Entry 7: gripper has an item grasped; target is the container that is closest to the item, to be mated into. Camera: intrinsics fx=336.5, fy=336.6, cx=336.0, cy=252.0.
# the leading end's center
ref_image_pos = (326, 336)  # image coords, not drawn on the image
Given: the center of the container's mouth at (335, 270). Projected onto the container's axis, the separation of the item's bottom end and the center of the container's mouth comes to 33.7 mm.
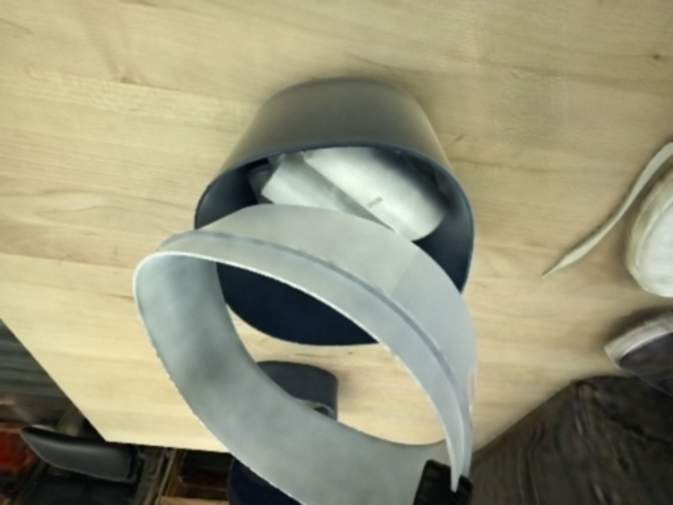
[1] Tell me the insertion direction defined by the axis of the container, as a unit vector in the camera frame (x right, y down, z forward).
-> [0.04, -0.67, 0.74]
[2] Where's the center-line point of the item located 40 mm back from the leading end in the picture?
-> (271, 409)
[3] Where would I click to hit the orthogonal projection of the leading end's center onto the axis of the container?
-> (332, 325)
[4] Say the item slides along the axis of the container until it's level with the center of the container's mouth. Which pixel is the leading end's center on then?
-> (330, 281)
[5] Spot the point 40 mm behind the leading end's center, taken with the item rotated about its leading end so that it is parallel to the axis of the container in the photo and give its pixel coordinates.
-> (319, 431)
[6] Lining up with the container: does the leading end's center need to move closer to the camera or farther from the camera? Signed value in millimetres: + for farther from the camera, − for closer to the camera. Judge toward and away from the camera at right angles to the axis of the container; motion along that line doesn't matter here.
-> -9
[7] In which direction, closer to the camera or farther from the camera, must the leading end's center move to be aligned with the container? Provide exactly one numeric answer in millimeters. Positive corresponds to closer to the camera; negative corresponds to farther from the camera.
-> 9
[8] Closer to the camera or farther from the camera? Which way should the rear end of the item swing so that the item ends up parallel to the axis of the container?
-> Farther
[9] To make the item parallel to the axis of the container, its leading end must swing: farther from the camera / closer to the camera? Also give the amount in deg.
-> Closer, 7 deg
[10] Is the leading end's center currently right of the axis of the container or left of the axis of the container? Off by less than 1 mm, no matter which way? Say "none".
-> Left
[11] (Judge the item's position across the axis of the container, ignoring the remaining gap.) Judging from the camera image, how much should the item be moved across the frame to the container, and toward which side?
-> 2 mm toward the right
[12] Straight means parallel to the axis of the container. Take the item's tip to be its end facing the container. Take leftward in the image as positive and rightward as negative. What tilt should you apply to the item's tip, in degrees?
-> 27°
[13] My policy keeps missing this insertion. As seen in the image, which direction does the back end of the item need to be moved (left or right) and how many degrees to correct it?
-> Right, 27 degrees
